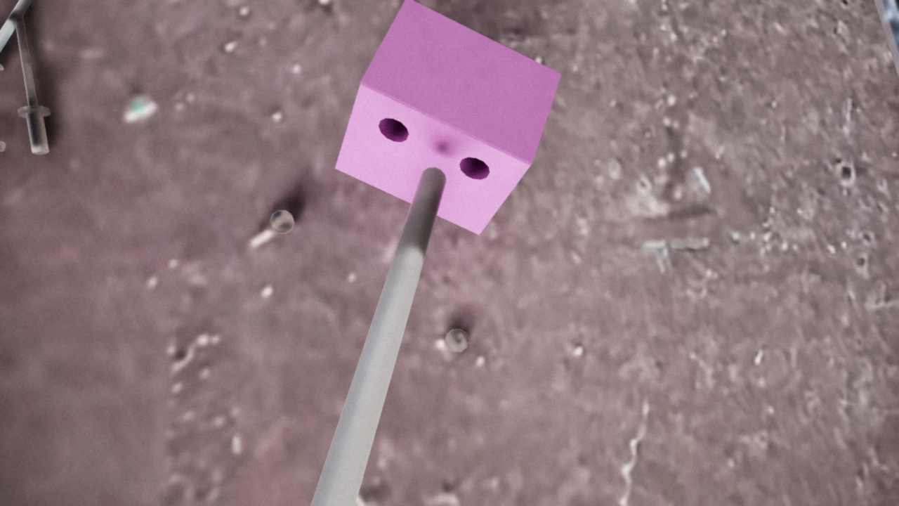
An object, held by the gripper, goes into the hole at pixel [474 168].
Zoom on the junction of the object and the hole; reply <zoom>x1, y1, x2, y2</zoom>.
<zoom>320, 80, 560, 320</zoom>
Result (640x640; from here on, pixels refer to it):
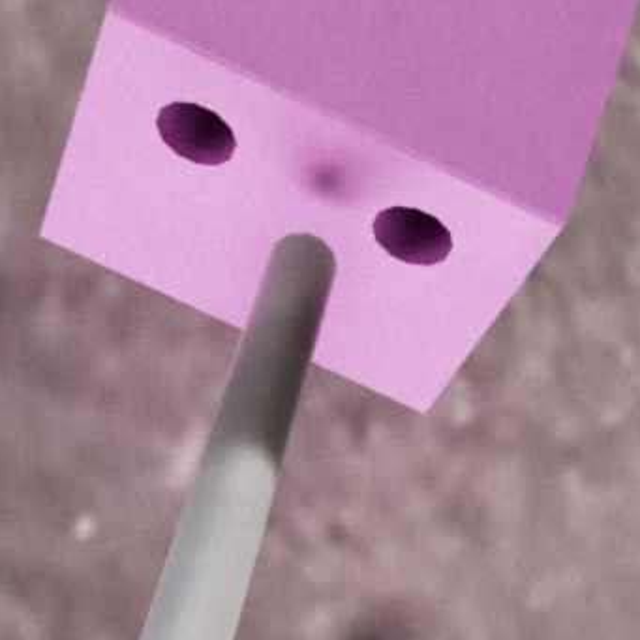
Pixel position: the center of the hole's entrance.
(412, 236)
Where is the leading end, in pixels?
(306, 249)
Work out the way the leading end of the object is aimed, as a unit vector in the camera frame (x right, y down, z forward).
[0.18, -0.72, 0.67]
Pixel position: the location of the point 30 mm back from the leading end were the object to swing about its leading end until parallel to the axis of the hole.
(166, 581)
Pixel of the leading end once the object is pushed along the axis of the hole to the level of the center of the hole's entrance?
(332, 189)
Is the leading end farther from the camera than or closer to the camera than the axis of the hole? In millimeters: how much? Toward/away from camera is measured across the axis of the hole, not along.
closer, 1.6 mm
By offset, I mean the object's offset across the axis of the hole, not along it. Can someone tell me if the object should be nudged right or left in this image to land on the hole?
It should be nudged right.
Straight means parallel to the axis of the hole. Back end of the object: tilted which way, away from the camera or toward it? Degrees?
Toward the camera, 11°
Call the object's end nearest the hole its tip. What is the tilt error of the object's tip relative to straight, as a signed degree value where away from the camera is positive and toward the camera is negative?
+11°
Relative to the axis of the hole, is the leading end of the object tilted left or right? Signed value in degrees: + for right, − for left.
-4
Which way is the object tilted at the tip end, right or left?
Left
